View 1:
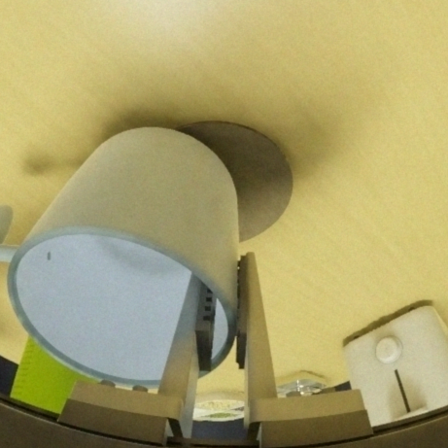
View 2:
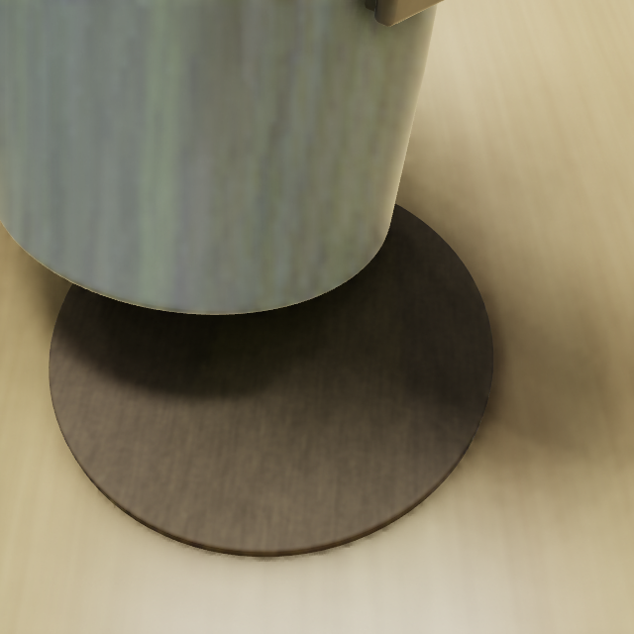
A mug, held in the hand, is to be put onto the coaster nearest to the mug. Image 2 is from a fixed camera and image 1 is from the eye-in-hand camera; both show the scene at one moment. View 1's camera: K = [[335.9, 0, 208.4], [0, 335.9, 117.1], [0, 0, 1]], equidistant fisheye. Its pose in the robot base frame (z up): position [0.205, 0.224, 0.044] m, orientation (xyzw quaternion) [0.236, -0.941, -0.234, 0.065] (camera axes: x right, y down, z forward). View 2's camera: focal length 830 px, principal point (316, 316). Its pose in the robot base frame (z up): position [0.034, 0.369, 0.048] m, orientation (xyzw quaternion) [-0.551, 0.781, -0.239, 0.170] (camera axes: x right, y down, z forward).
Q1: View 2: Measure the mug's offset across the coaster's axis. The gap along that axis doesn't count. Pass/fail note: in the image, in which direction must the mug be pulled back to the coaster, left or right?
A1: Right
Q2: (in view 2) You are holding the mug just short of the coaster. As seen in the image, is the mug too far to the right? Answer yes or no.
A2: No
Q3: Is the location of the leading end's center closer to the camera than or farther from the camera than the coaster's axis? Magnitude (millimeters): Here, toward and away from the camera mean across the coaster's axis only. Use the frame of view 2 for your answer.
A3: 31.0 mm farther
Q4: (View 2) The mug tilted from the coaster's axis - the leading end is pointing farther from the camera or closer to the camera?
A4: Closer
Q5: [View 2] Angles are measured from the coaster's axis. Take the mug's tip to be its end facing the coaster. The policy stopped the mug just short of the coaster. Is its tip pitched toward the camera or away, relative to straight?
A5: Its tip is pitched toward the camera.
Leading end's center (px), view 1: (156, 204)
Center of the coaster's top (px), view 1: (212, 195)
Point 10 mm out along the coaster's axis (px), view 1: (212, 206)
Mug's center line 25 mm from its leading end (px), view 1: (148, 227)
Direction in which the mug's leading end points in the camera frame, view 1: [0.01, -0.21, 0.98]
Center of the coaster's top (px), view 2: (272, 334)
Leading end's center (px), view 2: (198, 184)
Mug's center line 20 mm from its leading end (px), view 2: (204, 107)
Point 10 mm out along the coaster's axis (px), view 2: (269, 309)
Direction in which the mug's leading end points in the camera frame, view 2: [-0.16, 0.72, 0.67]
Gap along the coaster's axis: 19.3 mm
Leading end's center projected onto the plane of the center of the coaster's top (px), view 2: (207, 238)
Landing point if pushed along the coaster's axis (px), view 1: (159, 182)
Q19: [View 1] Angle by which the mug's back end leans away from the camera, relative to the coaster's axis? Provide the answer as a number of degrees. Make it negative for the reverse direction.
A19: -16
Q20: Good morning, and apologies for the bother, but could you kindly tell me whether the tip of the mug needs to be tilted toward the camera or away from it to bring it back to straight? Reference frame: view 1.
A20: Toward
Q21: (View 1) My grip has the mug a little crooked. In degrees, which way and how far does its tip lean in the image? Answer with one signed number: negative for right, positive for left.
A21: -3°
